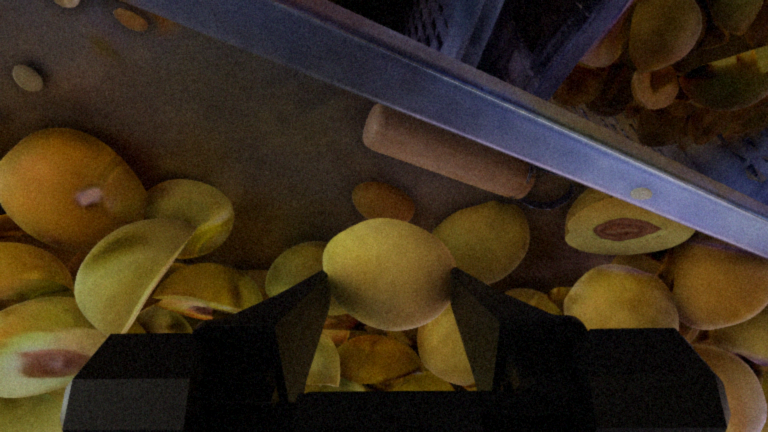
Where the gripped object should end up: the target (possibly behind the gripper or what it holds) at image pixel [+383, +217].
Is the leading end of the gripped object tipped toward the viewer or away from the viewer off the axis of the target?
away
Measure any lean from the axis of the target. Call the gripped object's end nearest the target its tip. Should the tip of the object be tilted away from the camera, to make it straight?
No
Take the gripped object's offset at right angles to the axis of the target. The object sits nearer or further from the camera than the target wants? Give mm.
Nearer, 6 mm.
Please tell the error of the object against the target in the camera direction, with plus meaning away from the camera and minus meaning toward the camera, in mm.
-6 mm
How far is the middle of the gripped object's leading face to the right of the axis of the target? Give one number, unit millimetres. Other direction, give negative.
3
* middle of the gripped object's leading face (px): (390, 270)
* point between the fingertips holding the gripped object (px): (390, 274)
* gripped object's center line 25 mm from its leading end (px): (391, 306)
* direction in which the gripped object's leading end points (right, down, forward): [-0.01, -0.57, 0.82]
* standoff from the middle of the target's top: 43 mm
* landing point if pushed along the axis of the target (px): (387, 210)
